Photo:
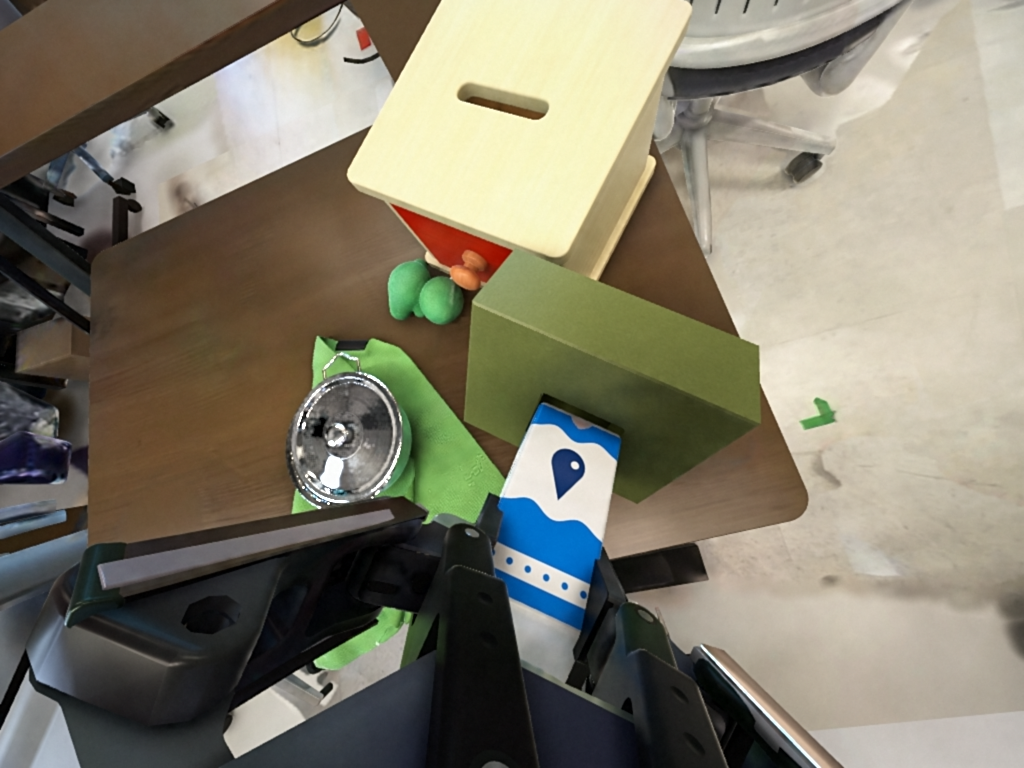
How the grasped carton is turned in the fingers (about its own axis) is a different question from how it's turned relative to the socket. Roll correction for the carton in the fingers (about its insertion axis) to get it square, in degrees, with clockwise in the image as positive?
2.3°

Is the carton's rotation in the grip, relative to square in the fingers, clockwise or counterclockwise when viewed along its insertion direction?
Counterclockwise

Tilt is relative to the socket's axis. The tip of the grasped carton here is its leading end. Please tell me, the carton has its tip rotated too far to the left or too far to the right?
Too far to the left.

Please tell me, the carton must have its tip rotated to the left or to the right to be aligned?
To the right.

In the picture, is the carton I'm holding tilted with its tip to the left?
Yes

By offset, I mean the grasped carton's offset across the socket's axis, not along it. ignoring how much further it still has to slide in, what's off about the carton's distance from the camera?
it's too far

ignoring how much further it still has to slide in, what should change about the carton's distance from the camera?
make it closer

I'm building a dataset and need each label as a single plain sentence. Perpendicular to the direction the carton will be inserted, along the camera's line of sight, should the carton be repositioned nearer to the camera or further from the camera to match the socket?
It should be repositioned nearer to the camera.

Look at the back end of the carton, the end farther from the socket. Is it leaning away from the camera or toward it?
Toward it

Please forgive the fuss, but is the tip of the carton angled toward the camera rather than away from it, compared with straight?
No
